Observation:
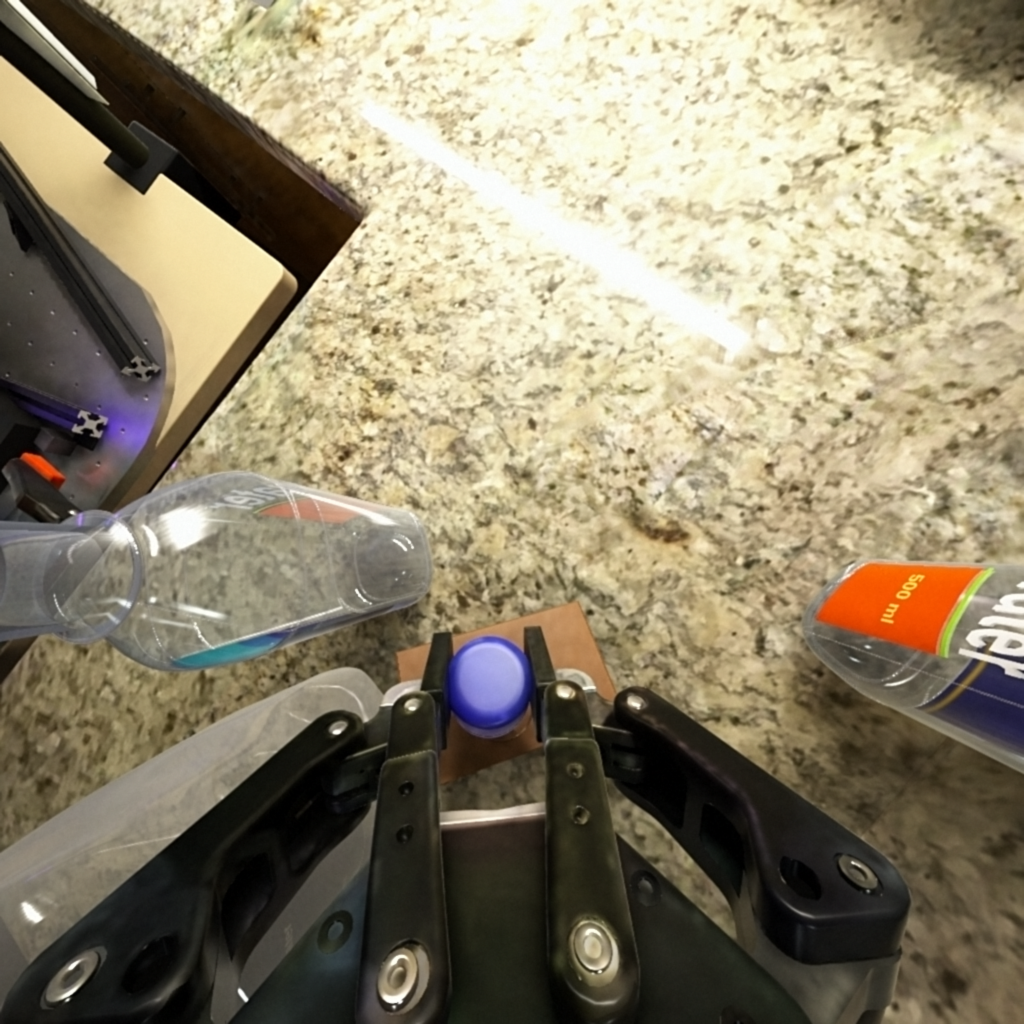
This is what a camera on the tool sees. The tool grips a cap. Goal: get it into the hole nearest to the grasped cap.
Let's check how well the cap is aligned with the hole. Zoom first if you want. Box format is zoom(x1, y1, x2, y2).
zoom(420, 620, 590, 790)
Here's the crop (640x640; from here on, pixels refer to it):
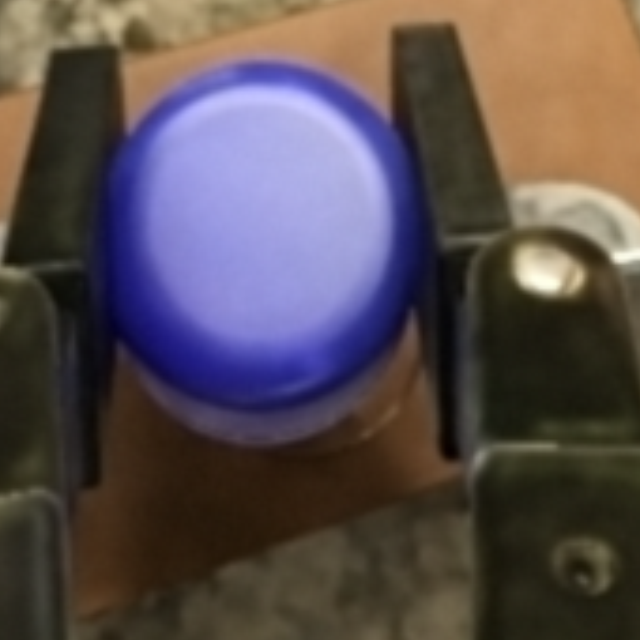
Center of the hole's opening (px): [304, 298]
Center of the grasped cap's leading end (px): [263, 268]
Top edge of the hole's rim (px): [306, 157]
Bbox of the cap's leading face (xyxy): [111, 114, 414, 444]
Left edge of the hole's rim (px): [170, 297]
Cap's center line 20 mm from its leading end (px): [261, 221]
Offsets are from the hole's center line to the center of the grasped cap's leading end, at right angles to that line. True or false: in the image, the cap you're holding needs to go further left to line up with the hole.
False
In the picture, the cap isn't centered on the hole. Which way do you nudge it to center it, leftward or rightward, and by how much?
Rightward, 6.5 mm
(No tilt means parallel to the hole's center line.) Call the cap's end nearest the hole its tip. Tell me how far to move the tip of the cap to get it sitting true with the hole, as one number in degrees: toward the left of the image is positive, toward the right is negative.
4°
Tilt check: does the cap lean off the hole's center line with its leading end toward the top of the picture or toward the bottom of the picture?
Down
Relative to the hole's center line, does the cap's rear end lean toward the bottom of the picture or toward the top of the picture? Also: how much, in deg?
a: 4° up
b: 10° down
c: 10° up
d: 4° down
a
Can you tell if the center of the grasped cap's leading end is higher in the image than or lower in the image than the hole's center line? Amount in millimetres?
Lower, 0.7 mm
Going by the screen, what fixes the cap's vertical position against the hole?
Bring it higher
